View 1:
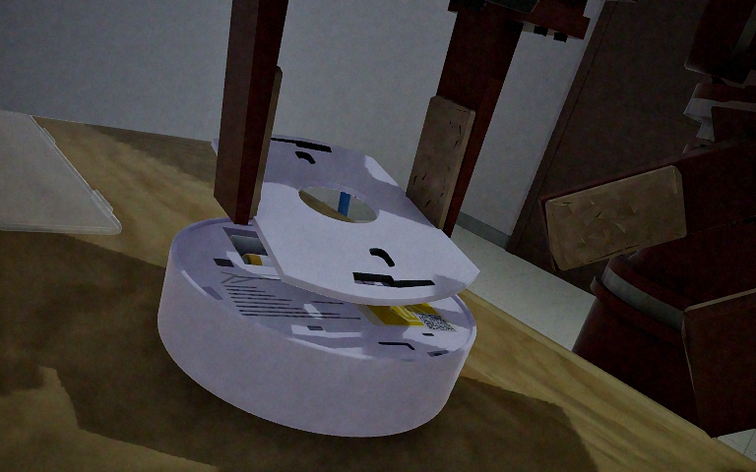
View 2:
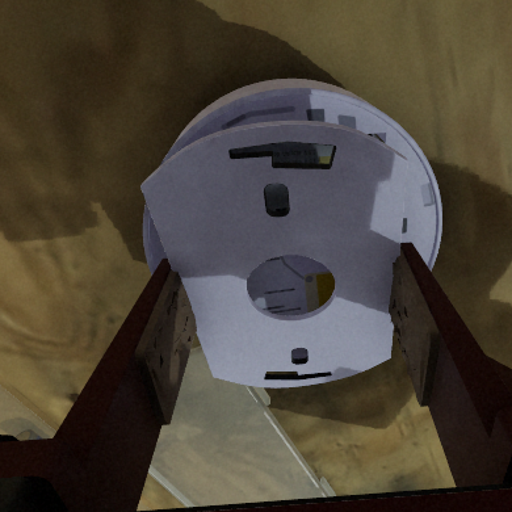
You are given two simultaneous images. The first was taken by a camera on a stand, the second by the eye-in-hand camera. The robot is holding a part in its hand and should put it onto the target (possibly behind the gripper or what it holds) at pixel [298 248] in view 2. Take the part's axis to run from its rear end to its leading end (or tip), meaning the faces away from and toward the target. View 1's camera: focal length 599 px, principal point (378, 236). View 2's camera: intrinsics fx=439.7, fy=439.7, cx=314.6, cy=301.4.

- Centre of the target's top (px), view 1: (329, 280)
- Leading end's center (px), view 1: (336, 208)
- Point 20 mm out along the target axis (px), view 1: (347, 221)
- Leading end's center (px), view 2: (289, 285)
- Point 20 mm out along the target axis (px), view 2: (305, 280)
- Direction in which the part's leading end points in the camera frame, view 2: [-0.06, -0.71, 0.71]
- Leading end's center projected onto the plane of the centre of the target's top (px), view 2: (283, 247)
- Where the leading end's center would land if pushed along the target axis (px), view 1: (314, 277)
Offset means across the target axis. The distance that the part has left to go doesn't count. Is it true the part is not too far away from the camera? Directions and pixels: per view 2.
Yes
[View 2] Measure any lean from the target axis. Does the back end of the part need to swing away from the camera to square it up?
No
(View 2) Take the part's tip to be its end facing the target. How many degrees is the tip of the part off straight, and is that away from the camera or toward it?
10°, toward the camera
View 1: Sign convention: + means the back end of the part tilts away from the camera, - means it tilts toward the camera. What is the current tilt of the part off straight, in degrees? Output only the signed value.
-11
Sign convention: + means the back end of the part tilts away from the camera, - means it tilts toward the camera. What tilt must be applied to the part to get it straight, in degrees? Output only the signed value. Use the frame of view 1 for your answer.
+11
